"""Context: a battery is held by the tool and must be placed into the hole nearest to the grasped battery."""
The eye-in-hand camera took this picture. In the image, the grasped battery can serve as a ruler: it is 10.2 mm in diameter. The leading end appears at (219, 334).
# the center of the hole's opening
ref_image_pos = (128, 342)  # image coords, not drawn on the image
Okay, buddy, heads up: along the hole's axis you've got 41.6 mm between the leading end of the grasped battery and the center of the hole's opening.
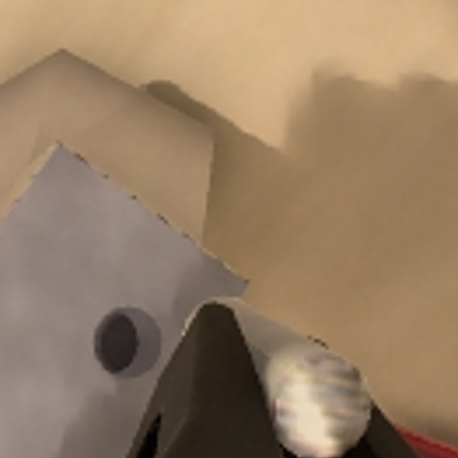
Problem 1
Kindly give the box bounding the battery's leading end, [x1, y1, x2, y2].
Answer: [181, 295, 256, 373]
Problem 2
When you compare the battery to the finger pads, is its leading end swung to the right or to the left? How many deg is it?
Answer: 0 degrees
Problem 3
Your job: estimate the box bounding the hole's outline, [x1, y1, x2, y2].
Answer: [94, 307, 161, 378]
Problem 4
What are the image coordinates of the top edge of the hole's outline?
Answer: (128, 306)
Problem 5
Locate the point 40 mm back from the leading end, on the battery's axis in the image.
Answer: (310, 398)
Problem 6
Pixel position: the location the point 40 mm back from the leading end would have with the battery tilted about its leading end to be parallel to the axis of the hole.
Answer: (337, 334)
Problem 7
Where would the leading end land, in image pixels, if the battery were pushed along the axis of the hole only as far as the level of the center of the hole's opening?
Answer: (143, 333)
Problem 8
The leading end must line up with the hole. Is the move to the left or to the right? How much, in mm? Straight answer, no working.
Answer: Left, 3 mm
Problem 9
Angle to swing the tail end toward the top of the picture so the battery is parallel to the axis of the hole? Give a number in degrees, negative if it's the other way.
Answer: +9
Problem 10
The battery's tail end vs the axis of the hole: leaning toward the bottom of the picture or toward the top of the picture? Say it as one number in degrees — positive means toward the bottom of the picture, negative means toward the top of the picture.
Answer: +9
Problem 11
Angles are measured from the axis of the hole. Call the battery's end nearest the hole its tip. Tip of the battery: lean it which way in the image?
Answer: Left
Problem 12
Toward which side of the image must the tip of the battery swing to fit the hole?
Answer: Left
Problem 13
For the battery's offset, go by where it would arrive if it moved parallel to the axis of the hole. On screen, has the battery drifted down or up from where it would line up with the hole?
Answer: Up
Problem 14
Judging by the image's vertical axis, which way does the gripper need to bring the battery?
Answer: Down
